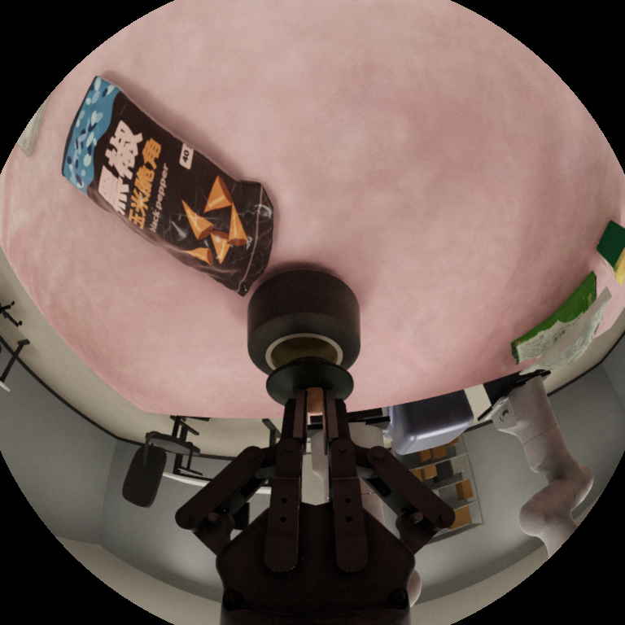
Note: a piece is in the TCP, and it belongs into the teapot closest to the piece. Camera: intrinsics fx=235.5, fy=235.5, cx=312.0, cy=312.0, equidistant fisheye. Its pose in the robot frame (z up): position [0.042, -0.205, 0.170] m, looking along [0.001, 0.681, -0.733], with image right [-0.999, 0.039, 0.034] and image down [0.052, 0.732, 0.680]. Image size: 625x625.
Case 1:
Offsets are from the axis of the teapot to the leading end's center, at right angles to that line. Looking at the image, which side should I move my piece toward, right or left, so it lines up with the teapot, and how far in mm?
Left, 3.7 mm
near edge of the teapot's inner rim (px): (303, 336)
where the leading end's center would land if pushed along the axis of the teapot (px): (309, 359)
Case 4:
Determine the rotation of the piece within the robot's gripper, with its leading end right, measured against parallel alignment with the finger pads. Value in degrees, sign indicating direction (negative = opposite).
-1
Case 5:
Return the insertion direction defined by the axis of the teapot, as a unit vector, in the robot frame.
[0.00, 0.00, -1.00]
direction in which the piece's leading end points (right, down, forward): [-0.02, -0.62, 0.79]
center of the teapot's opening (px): (304, 359)
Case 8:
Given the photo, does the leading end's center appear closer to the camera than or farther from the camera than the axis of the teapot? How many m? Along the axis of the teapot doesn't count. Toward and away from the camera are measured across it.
farther, 0.0008 m
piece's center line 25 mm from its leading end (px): (310, 405)
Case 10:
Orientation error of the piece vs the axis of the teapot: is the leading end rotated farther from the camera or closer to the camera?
farther
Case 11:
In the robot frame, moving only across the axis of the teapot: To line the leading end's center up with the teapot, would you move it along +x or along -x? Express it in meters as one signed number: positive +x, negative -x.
+0.0037
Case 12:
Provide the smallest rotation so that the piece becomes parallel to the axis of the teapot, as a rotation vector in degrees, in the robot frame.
[-5, -1, 0]
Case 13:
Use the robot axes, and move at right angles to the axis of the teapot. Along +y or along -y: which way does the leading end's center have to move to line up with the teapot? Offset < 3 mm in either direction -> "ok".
ok
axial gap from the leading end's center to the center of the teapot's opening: 0.0136 m
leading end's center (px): (309, 375)
